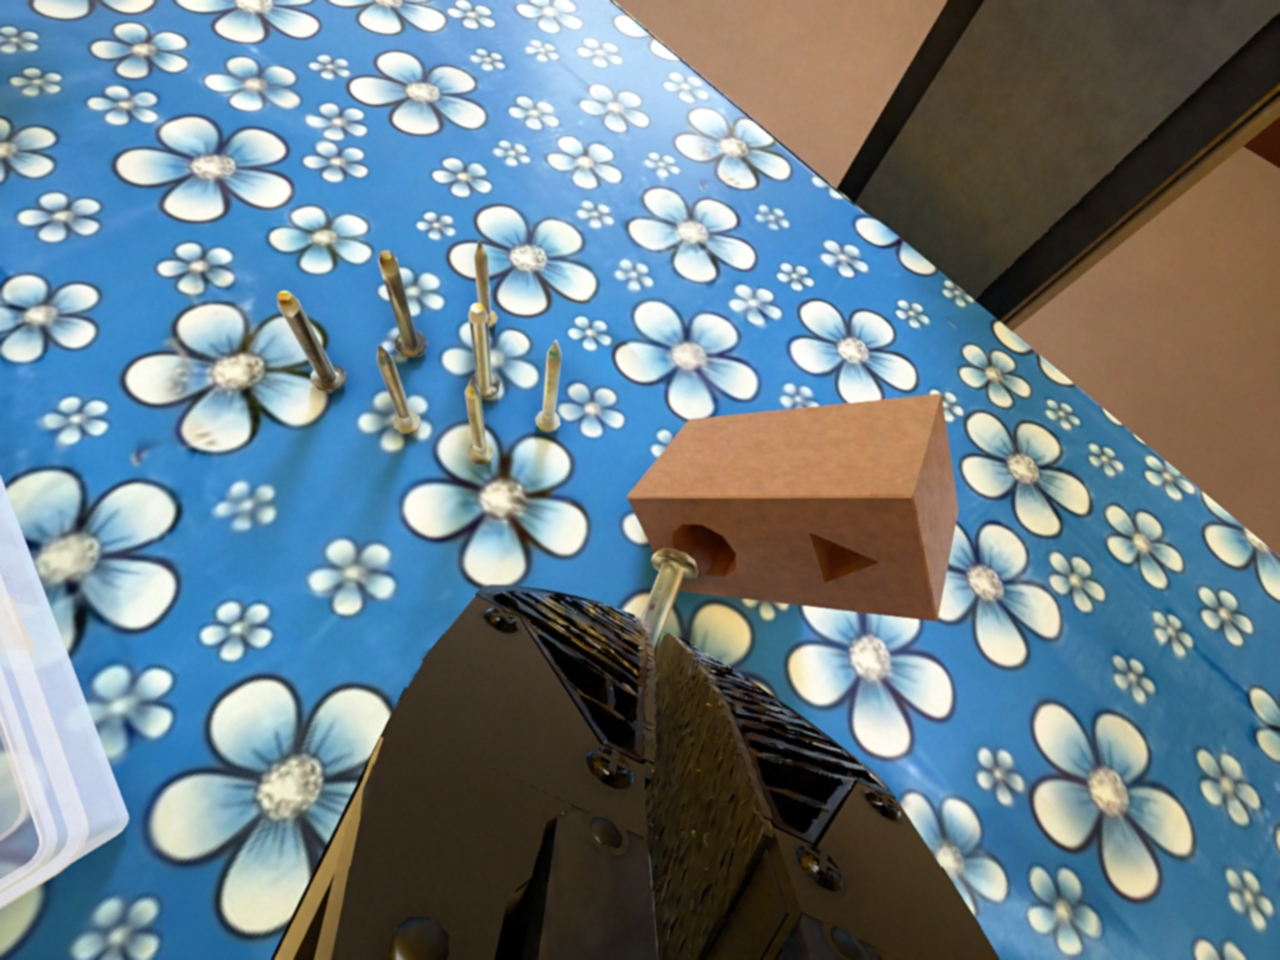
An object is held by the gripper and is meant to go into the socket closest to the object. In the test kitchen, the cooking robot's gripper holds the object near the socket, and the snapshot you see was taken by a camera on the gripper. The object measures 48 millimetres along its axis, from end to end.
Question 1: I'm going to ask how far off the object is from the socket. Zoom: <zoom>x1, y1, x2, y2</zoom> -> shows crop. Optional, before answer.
<zoom>610, 500, 770, 660</zoom>
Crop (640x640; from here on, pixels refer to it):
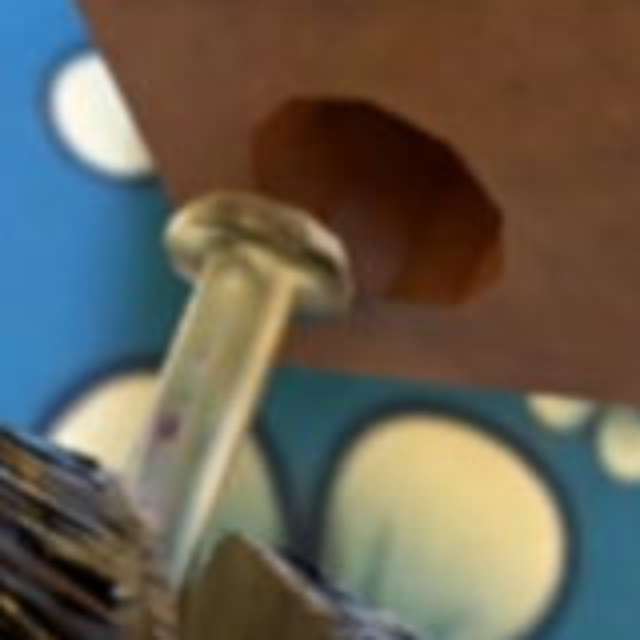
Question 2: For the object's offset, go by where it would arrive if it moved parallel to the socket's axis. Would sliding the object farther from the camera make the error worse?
Yes
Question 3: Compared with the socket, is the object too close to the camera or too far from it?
Too far
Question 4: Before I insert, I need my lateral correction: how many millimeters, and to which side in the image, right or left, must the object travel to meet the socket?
4 mm, right
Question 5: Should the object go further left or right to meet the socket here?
right
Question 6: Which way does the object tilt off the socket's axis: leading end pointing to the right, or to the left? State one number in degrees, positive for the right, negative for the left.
-10
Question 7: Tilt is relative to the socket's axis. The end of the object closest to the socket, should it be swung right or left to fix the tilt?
It should be swung right.
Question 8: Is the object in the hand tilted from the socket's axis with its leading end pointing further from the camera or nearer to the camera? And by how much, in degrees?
nearer, 9°
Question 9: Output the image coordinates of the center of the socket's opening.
(374, 203)
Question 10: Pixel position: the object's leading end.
(273, 226)
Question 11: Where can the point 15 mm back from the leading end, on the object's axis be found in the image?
(186, 448)
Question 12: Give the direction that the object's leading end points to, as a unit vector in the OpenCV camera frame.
[0.36, -0.76, 0.53]
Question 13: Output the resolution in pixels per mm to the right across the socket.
17.5
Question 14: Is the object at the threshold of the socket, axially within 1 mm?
yes
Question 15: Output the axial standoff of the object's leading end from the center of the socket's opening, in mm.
1 mm
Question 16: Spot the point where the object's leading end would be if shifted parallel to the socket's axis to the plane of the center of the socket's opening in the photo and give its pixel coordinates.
(279, 216)
